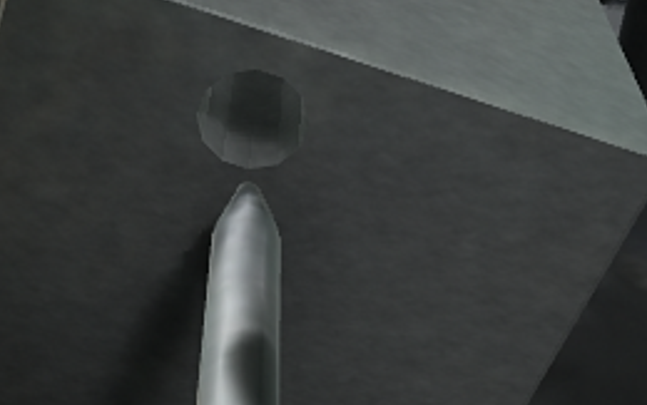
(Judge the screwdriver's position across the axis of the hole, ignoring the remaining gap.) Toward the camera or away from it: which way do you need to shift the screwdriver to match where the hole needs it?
Toward
